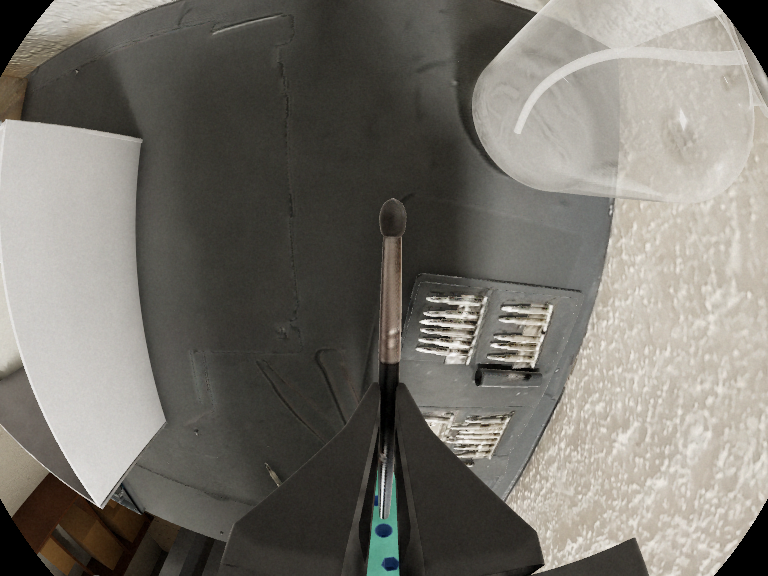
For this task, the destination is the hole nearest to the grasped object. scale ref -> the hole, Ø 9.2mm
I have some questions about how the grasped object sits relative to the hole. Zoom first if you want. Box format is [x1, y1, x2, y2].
[340, 450, 440, 550]
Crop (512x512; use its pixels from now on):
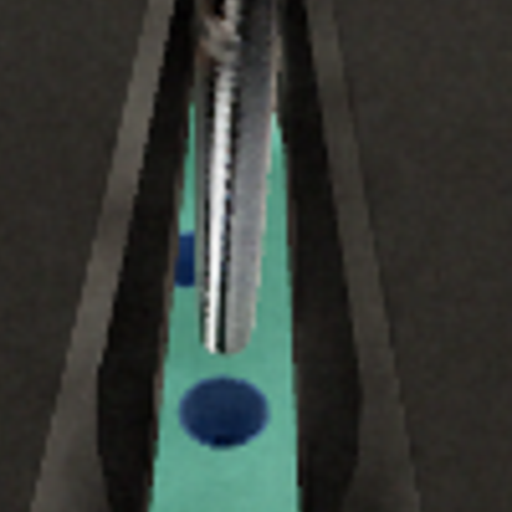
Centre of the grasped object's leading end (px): (224, 344)
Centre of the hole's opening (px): (223, 412)
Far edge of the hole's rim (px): (224, 379)
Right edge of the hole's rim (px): (265, 412)
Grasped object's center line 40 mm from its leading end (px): (233, 109)
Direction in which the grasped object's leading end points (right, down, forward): [-0.02, 0.97, 0.25]
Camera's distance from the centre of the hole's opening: 19.0 cm
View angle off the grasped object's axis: 32°
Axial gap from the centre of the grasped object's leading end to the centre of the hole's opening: 20.4 mm
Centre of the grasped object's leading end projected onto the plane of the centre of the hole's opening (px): (222, 429)
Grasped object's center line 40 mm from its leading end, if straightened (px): (230, 115)

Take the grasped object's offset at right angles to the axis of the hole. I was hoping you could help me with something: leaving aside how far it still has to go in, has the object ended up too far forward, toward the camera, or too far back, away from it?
forward

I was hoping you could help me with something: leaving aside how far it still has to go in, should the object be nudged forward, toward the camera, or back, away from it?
back

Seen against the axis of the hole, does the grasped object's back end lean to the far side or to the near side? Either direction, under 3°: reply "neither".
neither
